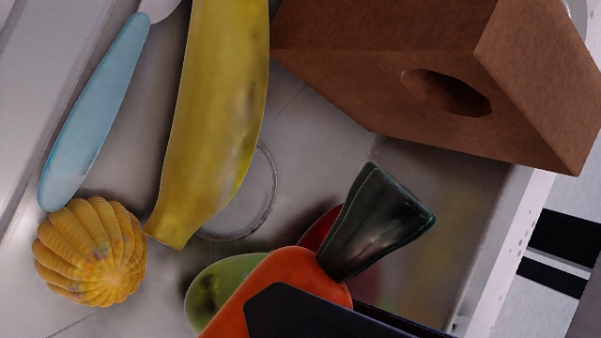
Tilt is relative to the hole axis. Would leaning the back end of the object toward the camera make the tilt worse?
No

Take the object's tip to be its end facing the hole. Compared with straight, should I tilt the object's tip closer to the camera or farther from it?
Farther from the camera.

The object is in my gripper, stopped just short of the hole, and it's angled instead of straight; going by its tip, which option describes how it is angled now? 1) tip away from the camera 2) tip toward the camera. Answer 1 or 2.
2

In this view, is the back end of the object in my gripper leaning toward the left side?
Yes

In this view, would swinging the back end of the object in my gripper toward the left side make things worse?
Yes

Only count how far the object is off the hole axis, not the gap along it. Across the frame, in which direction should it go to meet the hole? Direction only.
left

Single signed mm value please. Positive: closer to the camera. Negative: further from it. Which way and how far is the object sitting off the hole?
19.8

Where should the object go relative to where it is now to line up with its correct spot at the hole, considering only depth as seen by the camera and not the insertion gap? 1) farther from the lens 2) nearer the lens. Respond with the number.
1

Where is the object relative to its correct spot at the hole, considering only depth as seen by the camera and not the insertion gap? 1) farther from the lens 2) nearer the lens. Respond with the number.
2
